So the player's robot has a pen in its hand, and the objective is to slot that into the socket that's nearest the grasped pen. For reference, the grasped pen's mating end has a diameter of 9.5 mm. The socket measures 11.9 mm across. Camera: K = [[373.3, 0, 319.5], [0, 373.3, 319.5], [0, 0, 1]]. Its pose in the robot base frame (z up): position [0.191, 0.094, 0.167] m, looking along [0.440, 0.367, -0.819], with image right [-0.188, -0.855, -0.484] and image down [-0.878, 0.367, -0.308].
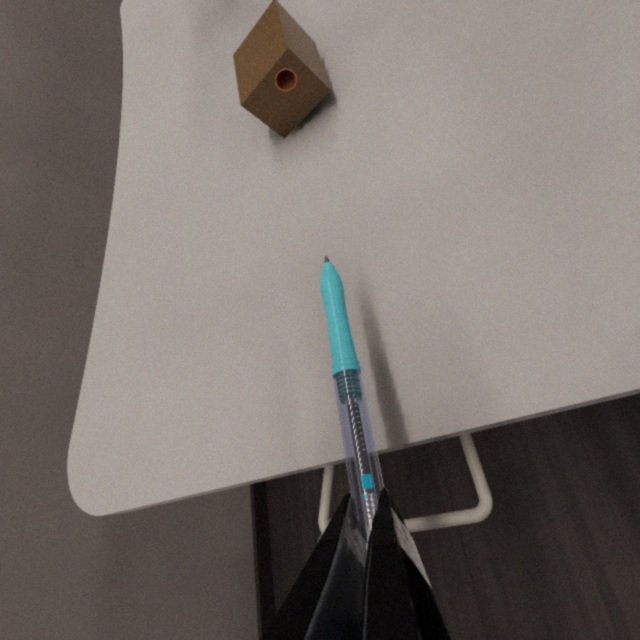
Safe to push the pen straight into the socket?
No. Swing the pen's back end 3 deg to the right and 4 deg further from the camera, pivoting on its leading end. Shift the pen 1 mm to the right and 9 mm further from the camera. Then slide it straight in.
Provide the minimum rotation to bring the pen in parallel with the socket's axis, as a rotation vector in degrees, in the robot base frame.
[0, -5, 1]
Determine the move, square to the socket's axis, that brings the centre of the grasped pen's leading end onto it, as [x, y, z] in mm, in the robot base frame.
[0.0, 1.7, -9.0]
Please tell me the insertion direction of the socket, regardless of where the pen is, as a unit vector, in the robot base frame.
[1.00, 0.00, 0.00]
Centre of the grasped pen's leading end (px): (325, 255)
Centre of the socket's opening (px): (285, 80)
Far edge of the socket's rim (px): (288, 89)
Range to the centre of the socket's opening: 27.5 cm
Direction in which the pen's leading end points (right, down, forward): [-0.13, -0.86, 0.49]
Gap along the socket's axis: 141 mm
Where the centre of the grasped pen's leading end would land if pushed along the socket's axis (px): (279, 65)
